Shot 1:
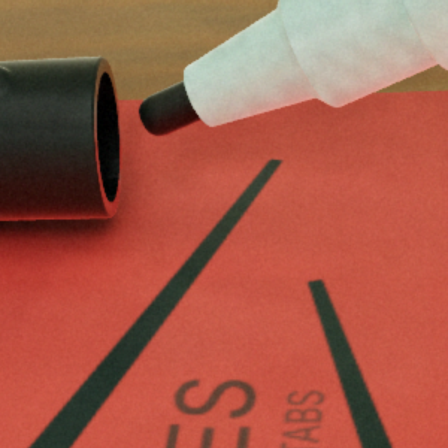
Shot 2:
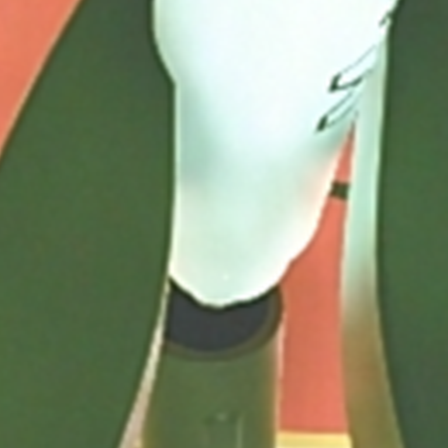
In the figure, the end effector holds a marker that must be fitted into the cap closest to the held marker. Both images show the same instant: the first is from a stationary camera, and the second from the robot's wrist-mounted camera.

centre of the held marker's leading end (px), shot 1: [146, 121]
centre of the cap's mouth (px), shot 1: [108, 137]
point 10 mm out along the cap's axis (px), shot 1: [213, 134]
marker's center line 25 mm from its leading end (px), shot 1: [381, 15]
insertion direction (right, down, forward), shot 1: [-1.00, 0.02, 0.07]
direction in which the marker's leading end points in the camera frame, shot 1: [-0.87, 0.33, 0.35]
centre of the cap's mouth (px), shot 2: [207, 302]
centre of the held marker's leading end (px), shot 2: [213, 291]
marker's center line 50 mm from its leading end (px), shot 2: [252, 98]
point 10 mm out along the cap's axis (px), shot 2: [207, 233]
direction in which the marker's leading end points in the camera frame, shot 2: [0.01, 0.43, 0.90]
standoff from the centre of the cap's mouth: 4 mm
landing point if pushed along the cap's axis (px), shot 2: [213, 317]
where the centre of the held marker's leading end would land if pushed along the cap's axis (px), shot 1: [105, 122]

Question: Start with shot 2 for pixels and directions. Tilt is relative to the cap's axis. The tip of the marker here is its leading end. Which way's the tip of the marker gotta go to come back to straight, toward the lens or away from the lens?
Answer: Toward

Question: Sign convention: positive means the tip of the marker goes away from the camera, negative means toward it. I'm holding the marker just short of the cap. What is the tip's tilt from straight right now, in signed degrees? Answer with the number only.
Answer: 25

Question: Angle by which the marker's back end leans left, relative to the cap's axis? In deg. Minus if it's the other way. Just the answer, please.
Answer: -3

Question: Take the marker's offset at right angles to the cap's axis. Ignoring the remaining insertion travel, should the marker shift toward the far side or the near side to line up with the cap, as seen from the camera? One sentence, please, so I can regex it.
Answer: It should shift toward the far side.

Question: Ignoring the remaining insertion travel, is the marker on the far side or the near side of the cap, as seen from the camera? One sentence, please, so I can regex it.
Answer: It is on the near side.

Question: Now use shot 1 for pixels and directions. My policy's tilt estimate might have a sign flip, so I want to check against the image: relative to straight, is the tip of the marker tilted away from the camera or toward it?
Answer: The tip is tilted away from the camera.

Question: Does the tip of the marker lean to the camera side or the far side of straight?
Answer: It leans to the far side, by 15°.
